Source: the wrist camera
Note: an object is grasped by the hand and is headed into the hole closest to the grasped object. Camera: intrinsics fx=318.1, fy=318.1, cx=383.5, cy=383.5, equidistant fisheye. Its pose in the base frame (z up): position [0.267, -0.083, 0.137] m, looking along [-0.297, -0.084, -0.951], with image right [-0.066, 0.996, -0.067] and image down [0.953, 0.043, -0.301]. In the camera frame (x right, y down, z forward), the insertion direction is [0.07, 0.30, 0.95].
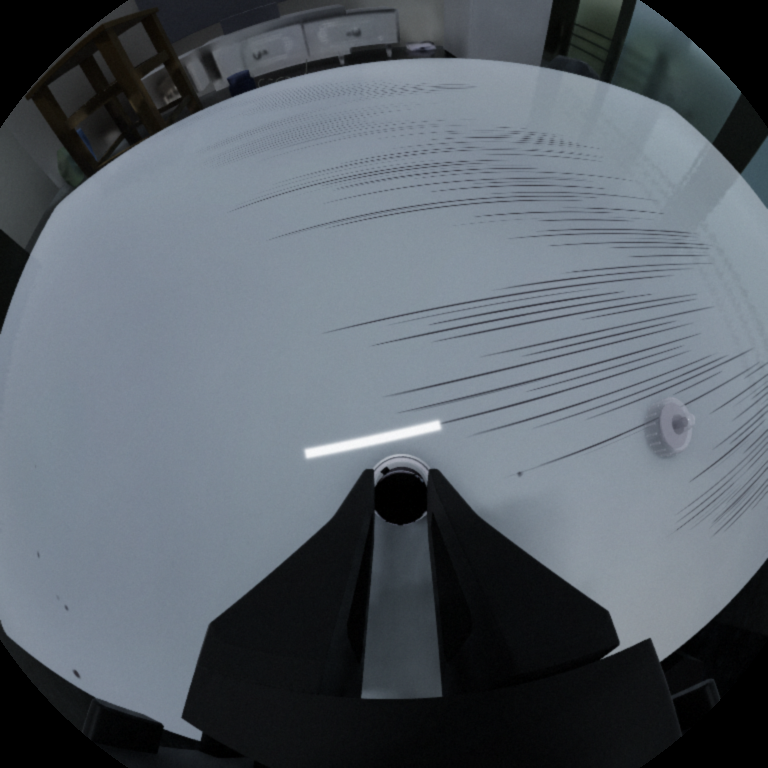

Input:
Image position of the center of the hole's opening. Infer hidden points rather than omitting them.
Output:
[401, 489]

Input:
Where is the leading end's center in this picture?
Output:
[400, 497]

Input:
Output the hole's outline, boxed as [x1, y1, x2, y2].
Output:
[372, 461, 429, 517]

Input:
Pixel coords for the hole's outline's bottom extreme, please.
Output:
[401, 517]

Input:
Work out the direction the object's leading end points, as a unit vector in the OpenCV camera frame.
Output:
[0.02, 0.10, 0.99]

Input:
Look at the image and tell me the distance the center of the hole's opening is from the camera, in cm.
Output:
12.7 cm

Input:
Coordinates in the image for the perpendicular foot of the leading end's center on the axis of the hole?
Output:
[400, 490]

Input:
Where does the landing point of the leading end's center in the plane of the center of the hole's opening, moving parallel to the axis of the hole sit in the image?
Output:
[401, 495]

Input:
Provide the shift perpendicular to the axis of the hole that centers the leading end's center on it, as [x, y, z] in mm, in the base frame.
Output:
[-2.4, -0.1, 0.0]

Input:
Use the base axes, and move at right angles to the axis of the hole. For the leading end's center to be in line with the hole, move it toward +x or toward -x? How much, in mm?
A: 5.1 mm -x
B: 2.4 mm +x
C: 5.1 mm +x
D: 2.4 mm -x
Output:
D

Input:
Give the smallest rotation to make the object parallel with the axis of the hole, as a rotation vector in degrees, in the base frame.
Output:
[3, -11, 0]

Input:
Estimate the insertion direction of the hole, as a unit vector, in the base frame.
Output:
[0.00, 0.00, -1.00]

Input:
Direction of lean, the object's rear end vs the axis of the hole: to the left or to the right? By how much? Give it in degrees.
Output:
Can't tell exactly from this view: somewhere between 23.0° left and 7.0° right. I'd look again from closer, or from another side.

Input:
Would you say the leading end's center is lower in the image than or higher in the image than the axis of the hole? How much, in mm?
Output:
2.4 mm lower

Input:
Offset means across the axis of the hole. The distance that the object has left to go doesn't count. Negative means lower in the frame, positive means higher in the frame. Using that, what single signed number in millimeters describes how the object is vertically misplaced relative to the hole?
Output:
-2.4 mm

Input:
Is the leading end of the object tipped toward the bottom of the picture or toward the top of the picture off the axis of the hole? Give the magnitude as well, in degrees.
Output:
Can't tell exactly from this view: somewhere between 37.0° up and 8.0° up. I'd look again from closer, or from another side.

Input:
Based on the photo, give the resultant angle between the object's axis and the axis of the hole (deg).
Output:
12.0
